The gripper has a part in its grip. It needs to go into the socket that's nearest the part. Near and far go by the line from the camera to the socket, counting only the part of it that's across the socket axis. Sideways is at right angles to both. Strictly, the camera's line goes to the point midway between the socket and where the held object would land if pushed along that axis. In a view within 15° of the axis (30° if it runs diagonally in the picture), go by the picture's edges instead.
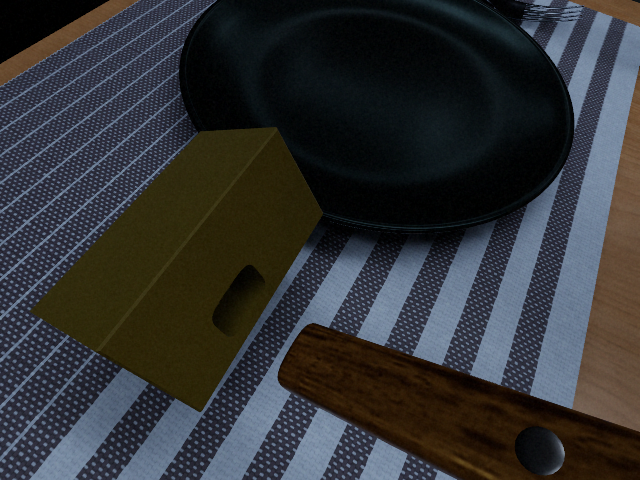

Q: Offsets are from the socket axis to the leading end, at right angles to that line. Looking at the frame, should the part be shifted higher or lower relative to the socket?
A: Higher
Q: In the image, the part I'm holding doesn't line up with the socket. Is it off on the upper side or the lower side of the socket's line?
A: lower
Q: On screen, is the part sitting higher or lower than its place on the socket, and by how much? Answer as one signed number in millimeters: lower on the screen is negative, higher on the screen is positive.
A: -8.5 mm
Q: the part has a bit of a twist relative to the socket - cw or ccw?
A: ccw
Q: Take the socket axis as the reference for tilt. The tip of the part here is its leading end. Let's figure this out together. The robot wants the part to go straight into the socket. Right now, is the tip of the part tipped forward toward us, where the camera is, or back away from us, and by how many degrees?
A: Back away from us, 14 degrees.
